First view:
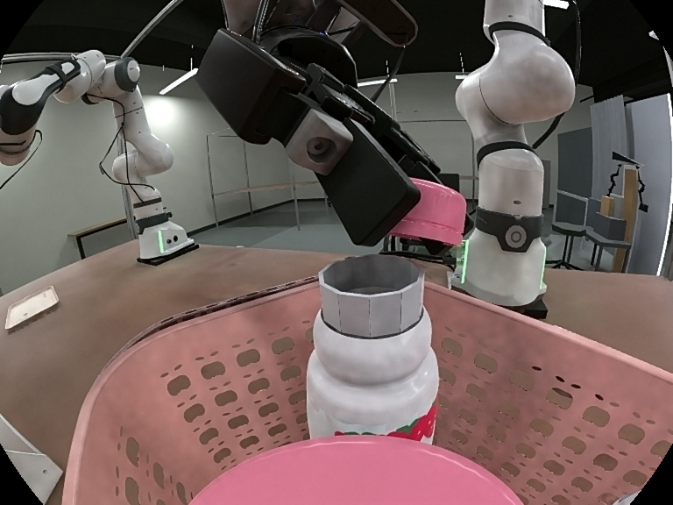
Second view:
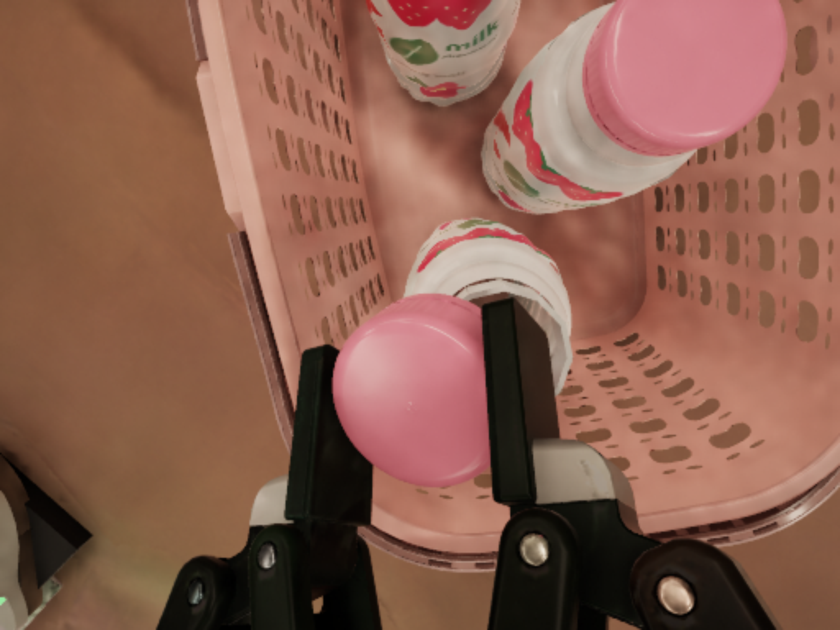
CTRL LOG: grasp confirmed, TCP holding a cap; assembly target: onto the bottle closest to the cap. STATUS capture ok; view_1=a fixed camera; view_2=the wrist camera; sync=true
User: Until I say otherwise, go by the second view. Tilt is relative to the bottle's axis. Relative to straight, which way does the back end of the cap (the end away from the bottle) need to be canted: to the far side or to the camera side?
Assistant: Camera side
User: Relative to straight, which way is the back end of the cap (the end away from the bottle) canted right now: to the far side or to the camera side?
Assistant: Far side
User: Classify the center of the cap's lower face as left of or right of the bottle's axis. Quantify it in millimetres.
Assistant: left, 15.5 mm
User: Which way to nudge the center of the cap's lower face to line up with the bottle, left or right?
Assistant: right
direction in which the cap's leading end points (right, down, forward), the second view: [0.36, -0.29, 0.88]
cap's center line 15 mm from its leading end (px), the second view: (414, 405)
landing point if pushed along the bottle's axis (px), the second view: (439, 366)
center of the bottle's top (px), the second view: (501, 355)
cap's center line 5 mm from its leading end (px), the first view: (406, 221)
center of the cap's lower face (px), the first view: (404, 236)
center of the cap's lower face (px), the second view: (438, 376)
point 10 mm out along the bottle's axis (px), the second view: (505, 366)
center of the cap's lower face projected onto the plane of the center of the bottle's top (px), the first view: (403, 259)
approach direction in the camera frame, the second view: [0.06, -0.18, 0.98]
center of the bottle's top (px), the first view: (371, 271)
